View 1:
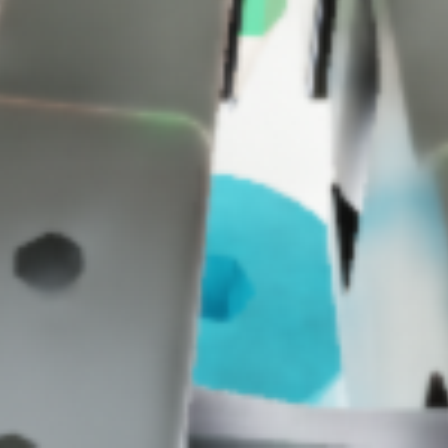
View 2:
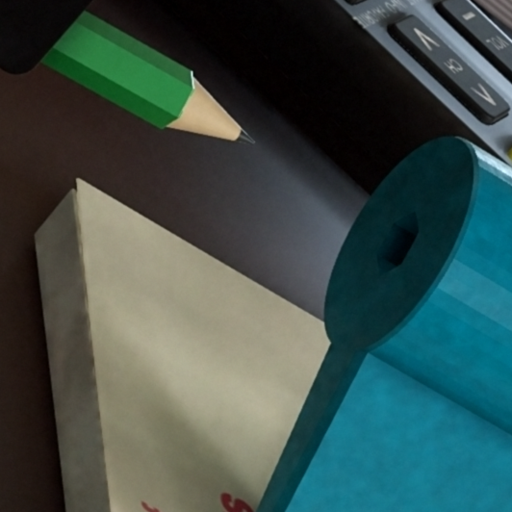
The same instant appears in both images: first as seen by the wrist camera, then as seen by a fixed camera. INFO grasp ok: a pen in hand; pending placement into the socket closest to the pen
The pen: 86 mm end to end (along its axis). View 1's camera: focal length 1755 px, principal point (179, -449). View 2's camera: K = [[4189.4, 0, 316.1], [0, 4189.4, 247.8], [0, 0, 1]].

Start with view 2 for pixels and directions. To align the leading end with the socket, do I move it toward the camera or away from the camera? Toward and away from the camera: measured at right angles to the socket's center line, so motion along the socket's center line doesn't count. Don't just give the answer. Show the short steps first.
View 2: leading end at (253, 143), socket at (397, 243)
View 1: leading end at (230, 112), socket at (209, 286)
Let g be the gap along the axis, d the offset away from view 2's camera, and s the offset downward in view 2
s ≈ -1.6 mm
In view 2 it looks 20.9 mm out along the axis: 0.91 g + 0.41 d = 20.9
In view 1 it looks 0.1 mm across the axis (right is positive): 0.89 d - 0.46 s = 0.1
Solving: g = 23.3 mm, d = -0.7 mm
=> away
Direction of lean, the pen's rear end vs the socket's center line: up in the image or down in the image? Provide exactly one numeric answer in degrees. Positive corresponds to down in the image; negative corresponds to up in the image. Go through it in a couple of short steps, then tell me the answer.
Leading end at (253, 143)
20 mm back along its center line: (116, 66)
If it were straight, that would be at (118, 63)
The difference has a component of 3.3 px down in the image
At about 8.47 px/mm, that's 3.3 / 8.47 = 0.4 mm
Its rear end leans asin(0.4 / 20) = 1° that way, so its leading end points up in the image
=> 1
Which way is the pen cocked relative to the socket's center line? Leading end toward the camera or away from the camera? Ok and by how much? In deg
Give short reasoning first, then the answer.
Leading end at (253, 143)
20 mm back along its center line: (116, 66)
If it were straight, that would be at (118, 63)
The difference has a component of 0.1 px away from the camera
At about 2.85 px/mm, that's 0.1 / 2.85 = 0.0 mm
Its rear end leans asin(0.0 / 20) = 0° that way
=> 0°
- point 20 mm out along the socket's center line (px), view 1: (226, 126)
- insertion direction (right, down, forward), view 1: [-0.07, 0.91, 0.42]
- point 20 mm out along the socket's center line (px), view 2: (266, 166)
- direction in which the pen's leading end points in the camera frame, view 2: [0.80, 0.45, 0.39]
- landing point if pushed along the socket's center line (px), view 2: (405, 233)
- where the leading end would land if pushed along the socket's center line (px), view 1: (209, 300)
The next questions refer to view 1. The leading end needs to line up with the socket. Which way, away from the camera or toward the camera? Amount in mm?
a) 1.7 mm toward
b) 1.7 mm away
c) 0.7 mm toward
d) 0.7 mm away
b
